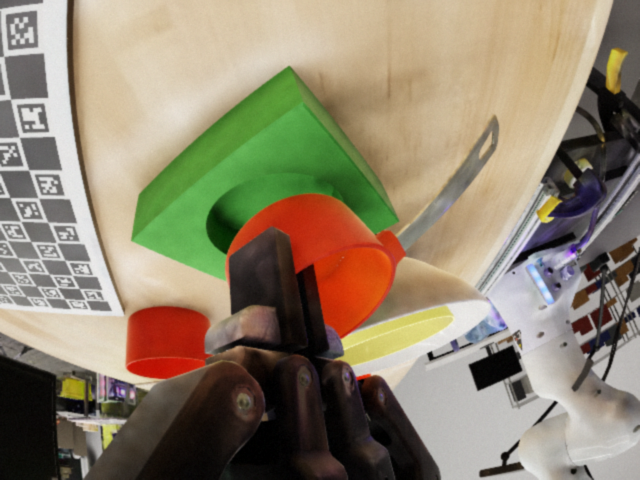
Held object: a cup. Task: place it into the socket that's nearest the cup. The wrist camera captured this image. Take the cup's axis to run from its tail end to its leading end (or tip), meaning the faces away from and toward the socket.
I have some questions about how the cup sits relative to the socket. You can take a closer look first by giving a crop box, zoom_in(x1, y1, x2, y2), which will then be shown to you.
zoom_in(140, 100, 390, 350)
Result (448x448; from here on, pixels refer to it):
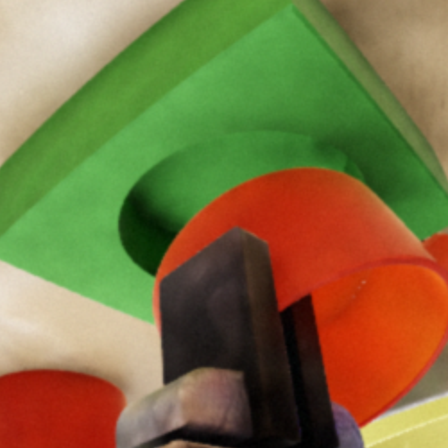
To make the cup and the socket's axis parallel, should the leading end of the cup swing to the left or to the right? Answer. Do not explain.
right
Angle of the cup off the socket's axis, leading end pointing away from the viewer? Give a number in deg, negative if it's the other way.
11
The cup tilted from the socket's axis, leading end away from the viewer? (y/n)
yes
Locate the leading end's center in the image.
[271, 271]
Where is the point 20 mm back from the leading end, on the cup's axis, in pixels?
[309, 328]
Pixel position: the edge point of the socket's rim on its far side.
[259, 287]
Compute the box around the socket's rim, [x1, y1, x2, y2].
[118, 131, 367, 291]
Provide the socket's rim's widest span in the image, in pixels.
252
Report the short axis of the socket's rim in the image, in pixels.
155
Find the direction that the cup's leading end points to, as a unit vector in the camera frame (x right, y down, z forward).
[-0.48, -0.61, 0.64]
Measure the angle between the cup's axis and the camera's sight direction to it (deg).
49
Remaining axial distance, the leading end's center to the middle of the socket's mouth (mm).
17 mm
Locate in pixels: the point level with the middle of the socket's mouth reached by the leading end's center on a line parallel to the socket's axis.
[260, 217]
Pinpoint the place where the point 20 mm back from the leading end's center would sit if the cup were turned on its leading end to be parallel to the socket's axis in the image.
[287, 345]
